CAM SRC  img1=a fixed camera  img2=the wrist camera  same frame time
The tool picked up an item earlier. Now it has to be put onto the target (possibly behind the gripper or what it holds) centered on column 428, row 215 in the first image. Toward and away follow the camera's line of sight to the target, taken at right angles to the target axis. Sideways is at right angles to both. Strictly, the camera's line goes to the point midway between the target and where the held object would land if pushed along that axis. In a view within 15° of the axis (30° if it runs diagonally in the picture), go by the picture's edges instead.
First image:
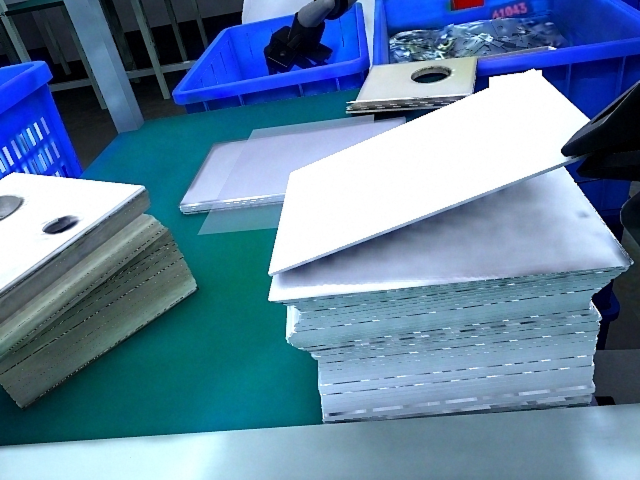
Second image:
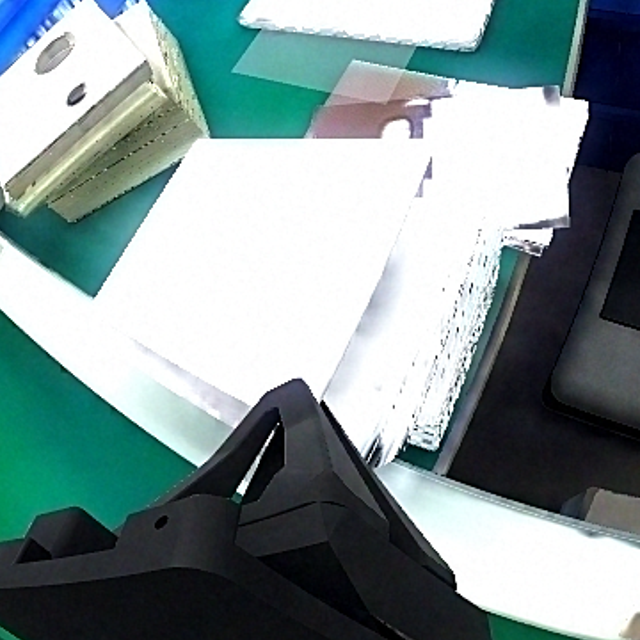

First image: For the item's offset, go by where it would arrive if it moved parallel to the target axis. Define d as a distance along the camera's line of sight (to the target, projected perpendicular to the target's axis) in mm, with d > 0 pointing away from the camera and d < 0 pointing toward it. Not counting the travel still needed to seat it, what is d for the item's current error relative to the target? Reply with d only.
12.3
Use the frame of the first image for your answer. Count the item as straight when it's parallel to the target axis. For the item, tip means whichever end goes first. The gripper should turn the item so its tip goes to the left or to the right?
So the tip goes to the left.
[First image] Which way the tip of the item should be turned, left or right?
It should be turned to the left.
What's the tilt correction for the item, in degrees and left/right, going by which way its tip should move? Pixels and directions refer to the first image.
16° left
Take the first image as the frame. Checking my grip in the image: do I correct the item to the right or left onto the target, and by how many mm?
Right, 4.4 mm
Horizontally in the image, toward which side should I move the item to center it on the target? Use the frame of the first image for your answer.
The right.
